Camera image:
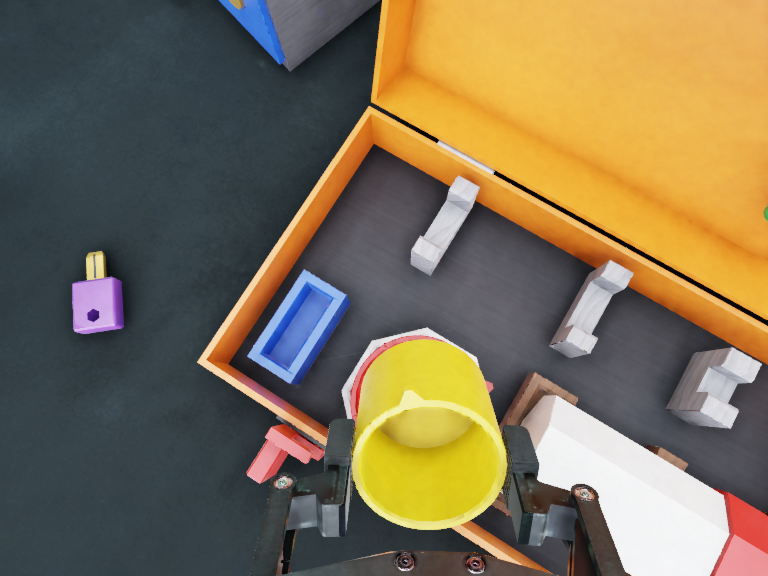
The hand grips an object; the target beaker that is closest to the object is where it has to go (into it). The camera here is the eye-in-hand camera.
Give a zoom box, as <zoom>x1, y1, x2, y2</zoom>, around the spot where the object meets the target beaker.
<zoom>310, 300, 530, 520</zoom>
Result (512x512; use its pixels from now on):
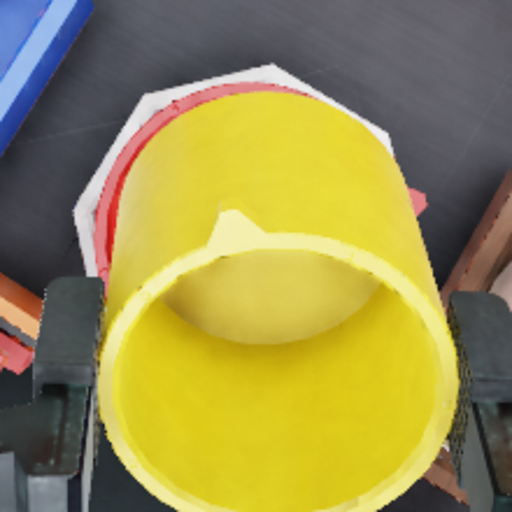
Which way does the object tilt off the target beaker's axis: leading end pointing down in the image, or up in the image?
Up
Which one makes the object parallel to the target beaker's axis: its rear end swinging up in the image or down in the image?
Up
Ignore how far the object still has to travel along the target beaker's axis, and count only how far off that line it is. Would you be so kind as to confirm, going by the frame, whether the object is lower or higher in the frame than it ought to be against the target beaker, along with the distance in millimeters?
Higher, 2.6 mm
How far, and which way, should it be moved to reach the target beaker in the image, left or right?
1.6 mm left
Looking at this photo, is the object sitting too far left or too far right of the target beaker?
It's sitting too far right.
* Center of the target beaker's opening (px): (250, 238)
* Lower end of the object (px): (263, 223)
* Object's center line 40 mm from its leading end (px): (276, 377)
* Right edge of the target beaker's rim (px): (395, 238)
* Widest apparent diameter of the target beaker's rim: 292 px
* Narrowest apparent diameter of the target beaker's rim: 280 px
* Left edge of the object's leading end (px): (118, 223)
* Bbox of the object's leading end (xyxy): [118, 91, 409, 346]
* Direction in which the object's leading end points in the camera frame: [0.03, -0.33, 0.94]
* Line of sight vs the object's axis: 30.6 degrees
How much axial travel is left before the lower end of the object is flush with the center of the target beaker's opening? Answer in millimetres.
Unclear from nearly end-on: probably 14 to 39 mm. A side view would help.
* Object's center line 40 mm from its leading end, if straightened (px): (277, 223)
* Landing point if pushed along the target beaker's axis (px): (259, 223)
